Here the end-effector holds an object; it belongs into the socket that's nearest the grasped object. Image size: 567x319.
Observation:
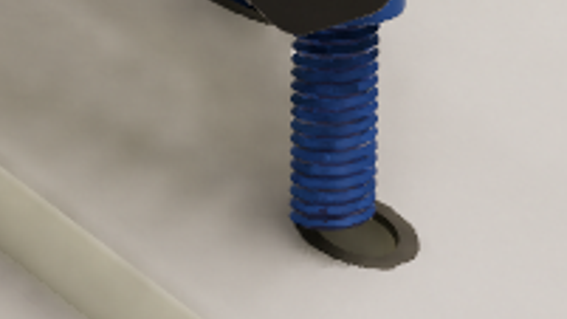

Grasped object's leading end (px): (332, 215)
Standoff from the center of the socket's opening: 0.26 cm
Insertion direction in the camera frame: [-0.34, 0.88, 0.32]
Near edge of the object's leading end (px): (323, 231)
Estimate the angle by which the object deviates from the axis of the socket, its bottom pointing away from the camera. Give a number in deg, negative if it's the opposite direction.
-9.3
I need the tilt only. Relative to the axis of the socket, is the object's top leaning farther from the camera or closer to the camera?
Farther
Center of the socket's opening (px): (356, 228)
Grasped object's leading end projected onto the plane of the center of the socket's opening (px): (324, 238)
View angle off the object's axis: 69.4 deg
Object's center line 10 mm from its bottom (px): (334, 114)
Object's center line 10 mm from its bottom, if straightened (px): (365, 127)
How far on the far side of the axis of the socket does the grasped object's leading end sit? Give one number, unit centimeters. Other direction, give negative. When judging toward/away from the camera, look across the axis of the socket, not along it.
-0.37
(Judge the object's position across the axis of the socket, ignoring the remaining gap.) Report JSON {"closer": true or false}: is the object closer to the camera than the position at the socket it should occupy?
{"closer": true}
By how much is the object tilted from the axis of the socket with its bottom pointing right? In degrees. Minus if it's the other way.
18.9
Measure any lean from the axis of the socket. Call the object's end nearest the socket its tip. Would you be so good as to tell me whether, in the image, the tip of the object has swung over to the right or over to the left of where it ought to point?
It has swung 18.9° over to the right.
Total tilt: 21.0 deg
